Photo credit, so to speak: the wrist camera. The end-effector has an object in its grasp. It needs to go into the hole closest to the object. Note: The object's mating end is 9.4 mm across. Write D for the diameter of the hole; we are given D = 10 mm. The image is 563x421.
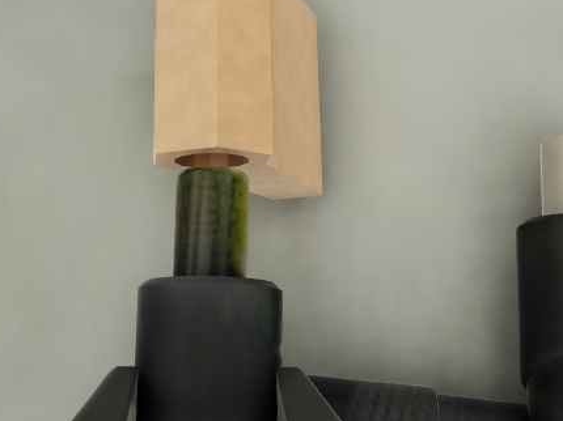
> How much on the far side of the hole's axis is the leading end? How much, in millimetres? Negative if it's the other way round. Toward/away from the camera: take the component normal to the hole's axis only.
-3.2
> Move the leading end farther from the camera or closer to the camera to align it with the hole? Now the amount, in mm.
3.2 mm farther
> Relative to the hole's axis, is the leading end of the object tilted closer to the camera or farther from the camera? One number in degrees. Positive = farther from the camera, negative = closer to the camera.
+2
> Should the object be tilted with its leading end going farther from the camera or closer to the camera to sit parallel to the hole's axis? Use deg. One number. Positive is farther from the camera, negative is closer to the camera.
-2
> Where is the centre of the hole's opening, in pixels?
[211, 160]
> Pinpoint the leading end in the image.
[212, 173]
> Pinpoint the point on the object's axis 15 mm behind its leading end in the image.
[210, 292]
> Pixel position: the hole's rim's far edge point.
[211, 168]
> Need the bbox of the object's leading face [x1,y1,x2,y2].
[176, 165, 248, 181]
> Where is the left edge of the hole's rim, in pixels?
[173, 161]
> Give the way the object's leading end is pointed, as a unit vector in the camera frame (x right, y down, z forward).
[0.02, -0.95, 0.30]
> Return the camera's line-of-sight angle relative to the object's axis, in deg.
77
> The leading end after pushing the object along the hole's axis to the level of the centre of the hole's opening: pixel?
[212, 155]
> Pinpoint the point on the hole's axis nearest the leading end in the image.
[211, 178]
